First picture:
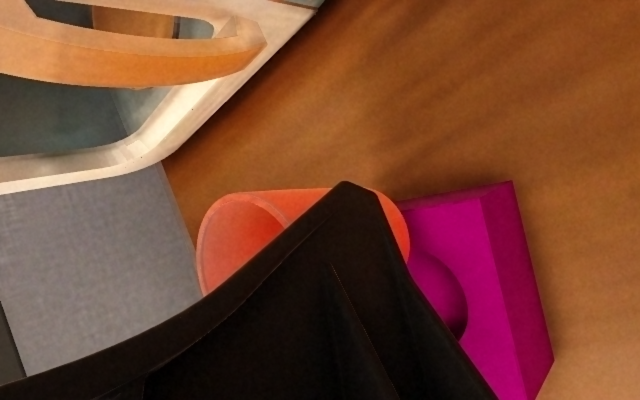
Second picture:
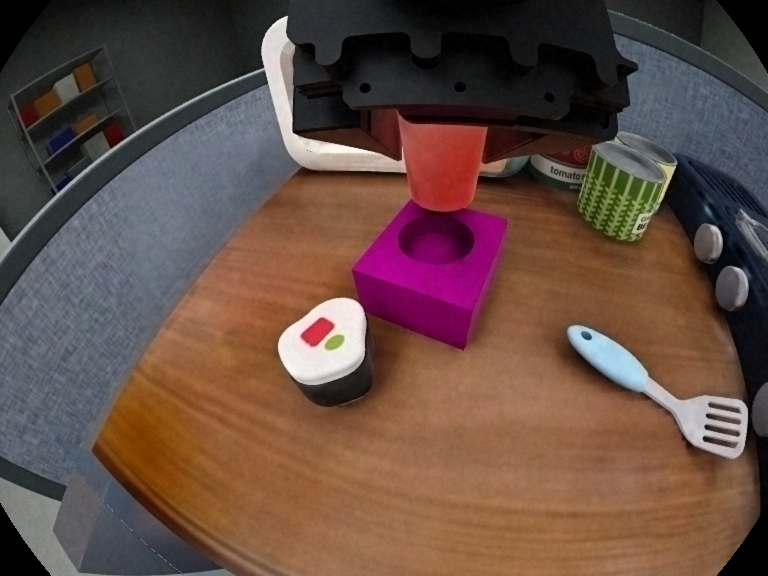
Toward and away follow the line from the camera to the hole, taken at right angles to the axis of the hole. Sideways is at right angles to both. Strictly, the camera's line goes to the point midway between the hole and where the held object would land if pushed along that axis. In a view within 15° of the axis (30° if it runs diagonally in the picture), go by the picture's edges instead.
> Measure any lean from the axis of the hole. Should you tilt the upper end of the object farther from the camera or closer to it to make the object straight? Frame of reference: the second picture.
closer
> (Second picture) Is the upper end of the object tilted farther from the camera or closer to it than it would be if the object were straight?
farther
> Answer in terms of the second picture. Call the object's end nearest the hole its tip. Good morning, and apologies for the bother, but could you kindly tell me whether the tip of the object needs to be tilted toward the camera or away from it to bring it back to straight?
Away
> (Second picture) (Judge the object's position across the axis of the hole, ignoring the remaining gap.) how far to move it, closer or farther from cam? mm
closer, 25.7 mm
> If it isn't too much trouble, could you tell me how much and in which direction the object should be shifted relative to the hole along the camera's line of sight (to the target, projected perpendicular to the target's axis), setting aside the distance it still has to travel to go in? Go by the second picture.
25.7 mm toward the camera
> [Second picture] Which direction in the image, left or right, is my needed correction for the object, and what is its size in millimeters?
Left, 2.7 mm
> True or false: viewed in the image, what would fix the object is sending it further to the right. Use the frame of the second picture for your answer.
False
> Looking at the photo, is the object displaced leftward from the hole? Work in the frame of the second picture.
No
